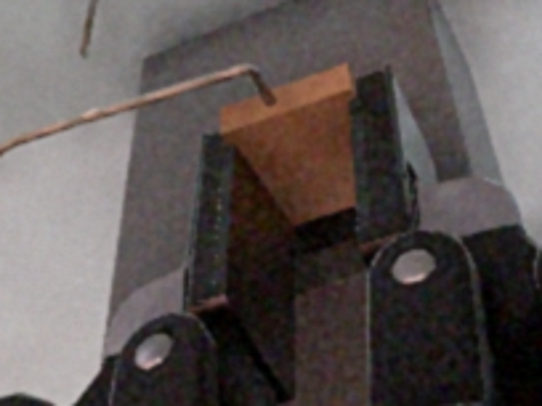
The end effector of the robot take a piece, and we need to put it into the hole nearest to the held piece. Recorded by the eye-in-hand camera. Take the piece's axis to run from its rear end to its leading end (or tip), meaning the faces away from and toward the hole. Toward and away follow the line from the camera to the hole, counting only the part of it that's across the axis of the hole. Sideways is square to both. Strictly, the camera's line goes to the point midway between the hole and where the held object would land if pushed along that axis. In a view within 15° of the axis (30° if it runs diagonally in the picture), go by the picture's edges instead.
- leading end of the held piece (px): (344, 195)
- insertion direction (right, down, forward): [0.41, 0.73, 0.54]
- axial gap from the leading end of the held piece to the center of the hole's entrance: 0.3 cm
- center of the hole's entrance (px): (355, 215)
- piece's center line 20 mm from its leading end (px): (296, 118)
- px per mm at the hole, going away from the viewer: 4.4
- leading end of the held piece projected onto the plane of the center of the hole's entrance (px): (353, 207)
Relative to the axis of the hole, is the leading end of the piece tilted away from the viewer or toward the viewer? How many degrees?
3° away
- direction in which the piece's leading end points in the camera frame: [0.38, 0.71, 0.59]
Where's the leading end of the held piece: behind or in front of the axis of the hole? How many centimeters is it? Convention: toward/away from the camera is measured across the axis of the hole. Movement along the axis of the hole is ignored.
0.2 cm behind
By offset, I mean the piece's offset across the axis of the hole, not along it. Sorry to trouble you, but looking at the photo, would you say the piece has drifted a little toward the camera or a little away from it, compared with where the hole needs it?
away
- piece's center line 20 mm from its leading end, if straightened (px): (292, 114)
